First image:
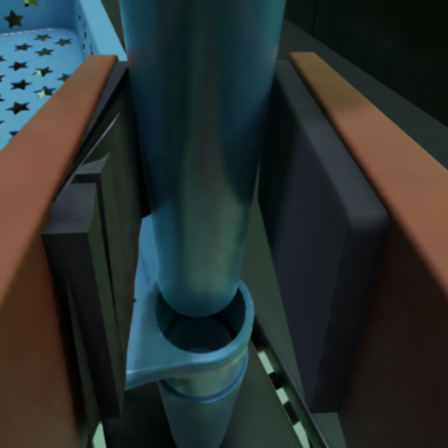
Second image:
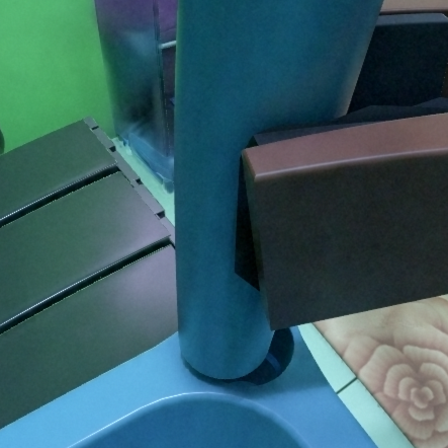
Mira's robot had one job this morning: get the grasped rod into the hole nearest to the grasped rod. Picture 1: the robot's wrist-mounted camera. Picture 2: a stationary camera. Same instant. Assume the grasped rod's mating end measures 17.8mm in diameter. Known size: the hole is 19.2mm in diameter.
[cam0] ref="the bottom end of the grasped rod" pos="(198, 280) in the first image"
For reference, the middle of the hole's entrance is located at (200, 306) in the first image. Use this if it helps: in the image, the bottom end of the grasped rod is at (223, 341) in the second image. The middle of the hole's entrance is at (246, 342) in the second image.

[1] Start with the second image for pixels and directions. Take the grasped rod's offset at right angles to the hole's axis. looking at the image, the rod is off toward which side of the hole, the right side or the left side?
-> the left side
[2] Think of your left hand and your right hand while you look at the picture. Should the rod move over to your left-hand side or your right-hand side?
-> It should move over to the right-hand side.
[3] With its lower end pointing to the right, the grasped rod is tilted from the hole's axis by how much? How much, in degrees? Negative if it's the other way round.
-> -4
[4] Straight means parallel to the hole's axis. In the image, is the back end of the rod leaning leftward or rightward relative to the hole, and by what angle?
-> Rightward, 4°
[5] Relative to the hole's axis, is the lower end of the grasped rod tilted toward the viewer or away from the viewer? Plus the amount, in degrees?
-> 1° toward
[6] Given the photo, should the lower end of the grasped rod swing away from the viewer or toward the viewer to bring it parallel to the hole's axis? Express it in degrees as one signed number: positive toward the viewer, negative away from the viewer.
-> -1
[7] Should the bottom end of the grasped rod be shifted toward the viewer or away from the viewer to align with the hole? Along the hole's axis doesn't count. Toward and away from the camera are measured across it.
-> away
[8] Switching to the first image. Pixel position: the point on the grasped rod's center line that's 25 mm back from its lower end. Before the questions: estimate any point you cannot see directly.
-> (199, 209)
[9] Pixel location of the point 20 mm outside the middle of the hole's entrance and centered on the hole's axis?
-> (201, 247)
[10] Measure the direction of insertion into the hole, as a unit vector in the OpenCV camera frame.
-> [-0.02, 0.81, 0.59]
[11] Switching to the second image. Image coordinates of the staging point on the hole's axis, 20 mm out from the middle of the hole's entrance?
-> (250, 281)
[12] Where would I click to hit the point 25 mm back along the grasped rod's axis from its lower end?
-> (235, 255)
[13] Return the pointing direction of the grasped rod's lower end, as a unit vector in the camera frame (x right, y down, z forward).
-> [-0.16, 0.54, 0.83]
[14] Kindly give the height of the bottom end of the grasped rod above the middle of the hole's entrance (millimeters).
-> 2.7
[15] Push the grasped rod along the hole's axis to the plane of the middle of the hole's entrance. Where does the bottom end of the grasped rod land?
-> (223, 348)
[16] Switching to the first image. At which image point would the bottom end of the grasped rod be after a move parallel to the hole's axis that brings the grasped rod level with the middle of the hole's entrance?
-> (198, 287)
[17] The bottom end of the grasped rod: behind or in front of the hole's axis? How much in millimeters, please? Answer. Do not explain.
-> 4.7 mm behind
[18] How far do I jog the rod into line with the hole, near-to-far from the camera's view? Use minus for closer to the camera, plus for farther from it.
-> -4.7 mm
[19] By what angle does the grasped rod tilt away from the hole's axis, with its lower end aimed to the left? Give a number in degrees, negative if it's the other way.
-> 0
